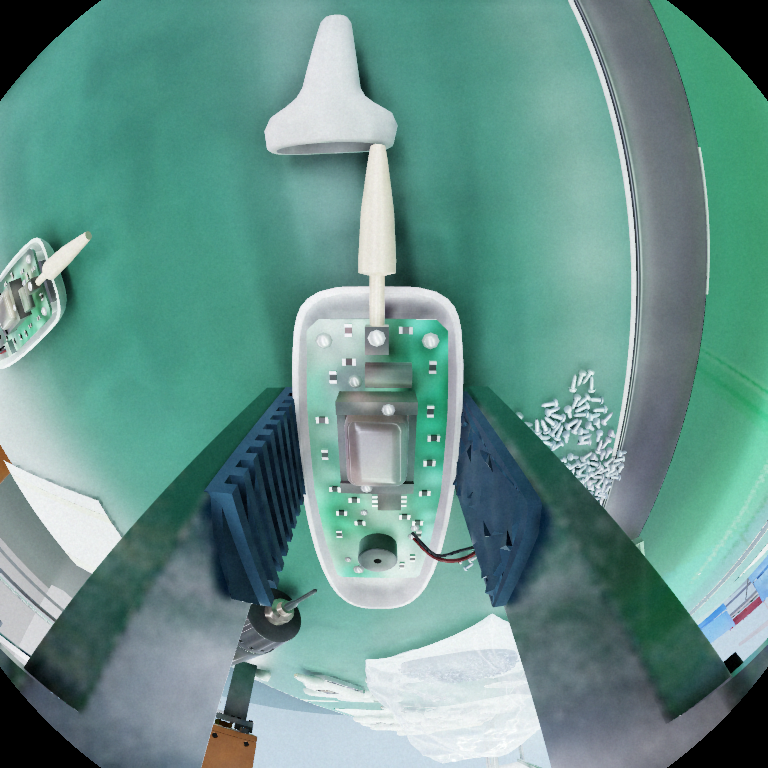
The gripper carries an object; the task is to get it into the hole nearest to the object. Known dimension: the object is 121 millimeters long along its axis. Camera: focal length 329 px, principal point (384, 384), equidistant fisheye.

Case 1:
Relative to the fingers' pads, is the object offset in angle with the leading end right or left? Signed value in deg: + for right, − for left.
0
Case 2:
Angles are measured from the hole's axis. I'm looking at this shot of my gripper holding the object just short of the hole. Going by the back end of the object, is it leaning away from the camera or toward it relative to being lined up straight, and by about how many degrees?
Toward the camera, 9°
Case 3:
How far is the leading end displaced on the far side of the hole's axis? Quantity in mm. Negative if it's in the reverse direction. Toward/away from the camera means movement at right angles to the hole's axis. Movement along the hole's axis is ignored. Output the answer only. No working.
-7
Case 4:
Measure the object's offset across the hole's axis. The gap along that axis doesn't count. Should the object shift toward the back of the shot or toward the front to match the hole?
Toward the back
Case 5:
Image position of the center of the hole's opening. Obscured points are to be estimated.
(329, 147)
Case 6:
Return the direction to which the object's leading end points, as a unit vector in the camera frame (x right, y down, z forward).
[0.00, -0.95, -0.30]
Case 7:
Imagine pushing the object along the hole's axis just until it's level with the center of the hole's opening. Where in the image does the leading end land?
(378, 139)
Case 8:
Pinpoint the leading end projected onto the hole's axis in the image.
(328, 154)
